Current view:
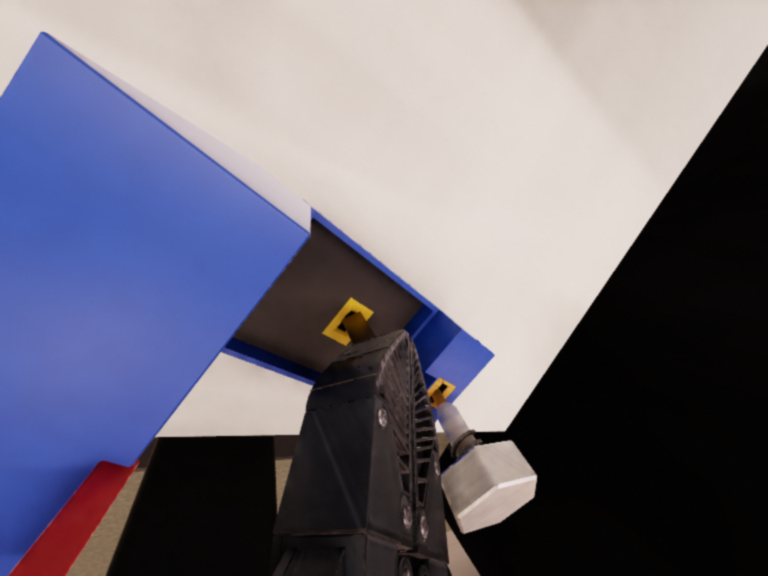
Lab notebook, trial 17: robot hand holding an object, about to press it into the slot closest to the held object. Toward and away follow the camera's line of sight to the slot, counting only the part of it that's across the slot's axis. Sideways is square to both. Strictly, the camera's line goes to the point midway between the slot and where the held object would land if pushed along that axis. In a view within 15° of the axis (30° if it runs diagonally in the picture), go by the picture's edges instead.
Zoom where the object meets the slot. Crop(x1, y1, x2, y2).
crop(300, 270, 400, 370)
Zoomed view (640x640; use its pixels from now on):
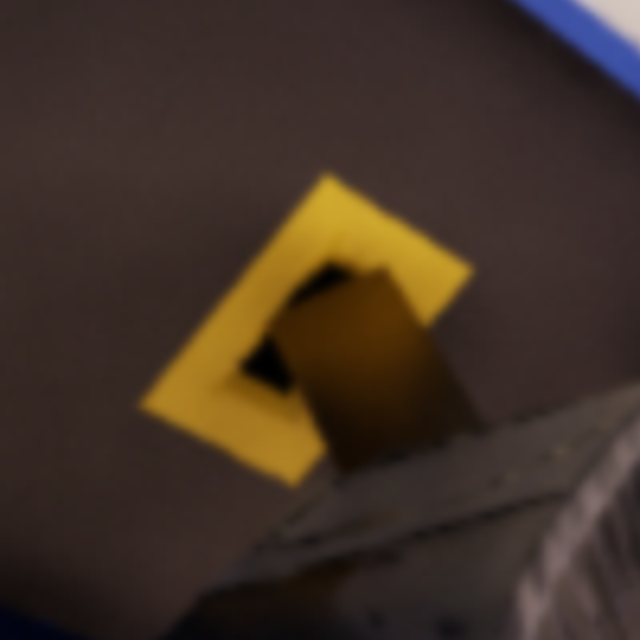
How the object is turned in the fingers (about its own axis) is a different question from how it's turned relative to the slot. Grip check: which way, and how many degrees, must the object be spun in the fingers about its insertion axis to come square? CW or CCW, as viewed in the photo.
CCW 14°
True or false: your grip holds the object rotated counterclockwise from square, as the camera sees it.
False
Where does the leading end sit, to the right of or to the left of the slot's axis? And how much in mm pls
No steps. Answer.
2.9 mm right
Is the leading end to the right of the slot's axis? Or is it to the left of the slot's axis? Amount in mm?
2.9 mm right
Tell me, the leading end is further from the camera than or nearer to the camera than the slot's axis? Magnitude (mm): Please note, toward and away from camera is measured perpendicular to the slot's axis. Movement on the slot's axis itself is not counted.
1.9 mm nearer
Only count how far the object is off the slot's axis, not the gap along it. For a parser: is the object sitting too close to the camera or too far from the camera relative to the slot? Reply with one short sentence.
It is too close to the camera.
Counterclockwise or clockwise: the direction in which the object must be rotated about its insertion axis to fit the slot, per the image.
counterclockwise
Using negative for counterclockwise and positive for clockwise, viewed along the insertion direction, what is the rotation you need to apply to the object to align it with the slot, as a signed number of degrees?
-31°
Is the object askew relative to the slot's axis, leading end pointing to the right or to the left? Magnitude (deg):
0 degrees
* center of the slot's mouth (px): [310, 337]
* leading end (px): [333, 310]
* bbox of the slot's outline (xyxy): [224, 253, 394, 418]
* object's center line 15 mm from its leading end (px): [385, 404]
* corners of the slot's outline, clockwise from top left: [329, 253], [394, 293], [291, 418], [224, 382]
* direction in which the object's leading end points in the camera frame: [-0.38, -0.41, 0.83]
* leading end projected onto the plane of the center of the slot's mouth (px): [331, 306]
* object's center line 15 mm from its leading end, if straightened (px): [384, 402]
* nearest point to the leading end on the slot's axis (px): [312, 341]
